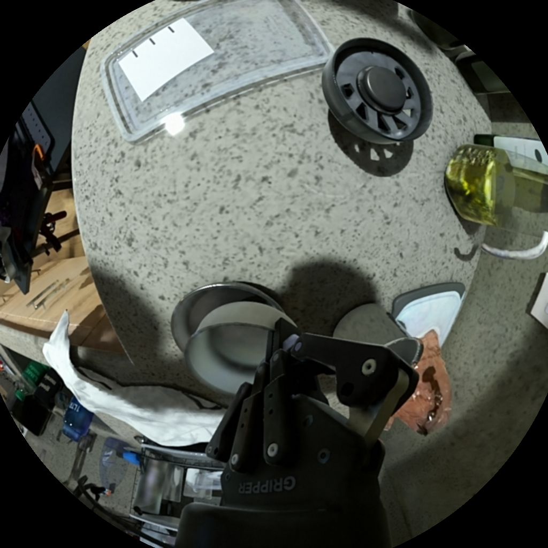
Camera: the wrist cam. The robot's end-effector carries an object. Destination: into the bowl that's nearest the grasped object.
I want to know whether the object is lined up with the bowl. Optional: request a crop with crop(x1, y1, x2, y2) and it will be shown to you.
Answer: crop(130, 160, 380, 410)
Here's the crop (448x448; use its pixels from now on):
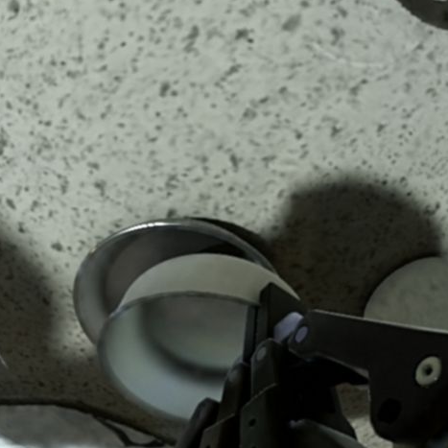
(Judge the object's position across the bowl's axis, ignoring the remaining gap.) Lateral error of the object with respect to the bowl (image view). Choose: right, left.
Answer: Right
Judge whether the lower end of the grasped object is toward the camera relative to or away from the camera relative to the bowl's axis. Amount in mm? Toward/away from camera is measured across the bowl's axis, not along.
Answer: toward, 13.1 mm
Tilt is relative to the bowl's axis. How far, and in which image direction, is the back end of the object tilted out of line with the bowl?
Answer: 7° to the left
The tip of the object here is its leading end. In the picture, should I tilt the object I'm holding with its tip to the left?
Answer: Yes
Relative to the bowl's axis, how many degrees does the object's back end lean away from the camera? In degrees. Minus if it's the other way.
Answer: 2
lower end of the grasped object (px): [216, 319]
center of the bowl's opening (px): [177, 319]
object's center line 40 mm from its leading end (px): [207, 375]
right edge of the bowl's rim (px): [280, 323]
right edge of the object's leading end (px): [295, 327]
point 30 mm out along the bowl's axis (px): [174, 355]
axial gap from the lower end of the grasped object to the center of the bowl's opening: 12.1 mm
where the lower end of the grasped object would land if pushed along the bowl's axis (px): [215, 305]
